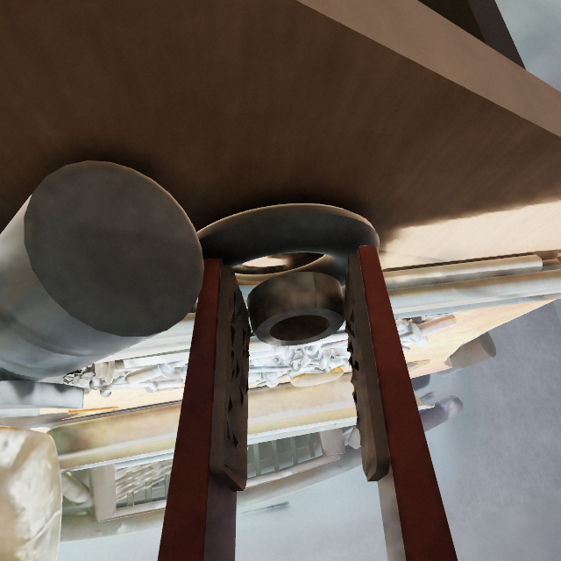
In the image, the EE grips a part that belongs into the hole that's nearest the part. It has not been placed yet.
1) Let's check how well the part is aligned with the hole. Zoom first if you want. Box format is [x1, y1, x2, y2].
[110, 100, 430, 420]
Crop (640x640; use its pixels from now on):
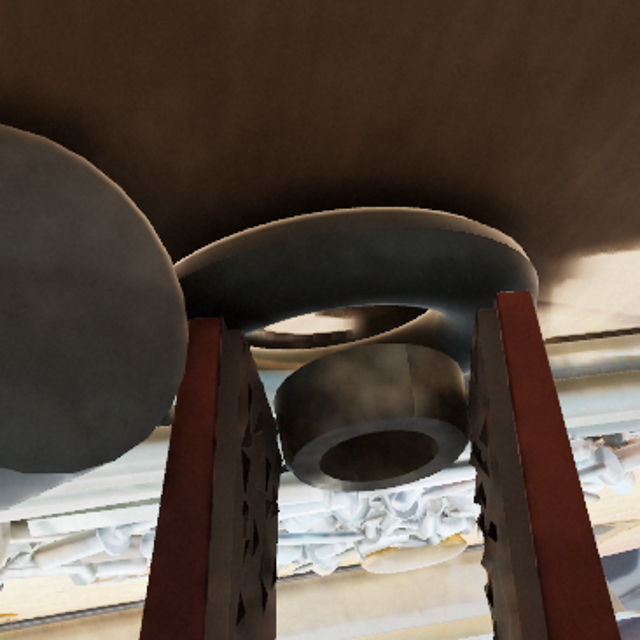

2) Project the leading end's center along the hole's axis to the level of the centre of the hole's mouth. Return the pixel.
(361, 354)

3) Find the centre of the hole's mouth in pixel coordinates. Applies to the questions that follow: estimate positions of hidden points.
(338, 364)

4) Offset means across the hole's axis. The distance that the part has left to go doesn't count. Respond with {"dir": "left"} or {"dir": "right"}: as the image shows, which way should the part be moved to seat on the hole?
{"dir": "left"}

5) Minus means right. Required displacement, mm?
3 mm

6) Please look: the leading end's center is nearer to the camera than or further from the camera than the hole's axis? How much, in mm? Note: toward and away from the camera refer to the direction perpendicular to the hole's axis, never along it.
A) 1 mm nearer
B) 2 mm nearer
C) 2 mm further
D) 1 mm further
B

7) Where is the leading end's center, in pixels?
(368, 394)

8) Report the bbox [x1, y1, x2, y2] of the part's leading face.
[273, 343, 462, 437]

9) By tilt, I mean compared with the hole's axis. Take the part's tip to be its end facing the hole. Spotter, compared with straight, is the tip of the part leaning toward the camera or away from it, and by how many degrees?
Away from the camera, 10.8°

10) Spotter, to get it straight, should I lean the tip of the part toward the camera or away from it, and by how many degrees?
Toward the camera, 10.8°

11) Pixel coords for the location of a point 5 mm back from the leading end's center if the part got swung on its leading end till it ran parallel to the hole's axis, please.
(375, 434)

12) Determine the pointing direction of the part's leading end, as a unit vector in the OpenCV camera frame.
[-0.13, -0.86, 0.50]

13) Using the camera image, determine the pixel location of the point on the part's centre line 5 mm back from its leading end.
(374, 431)
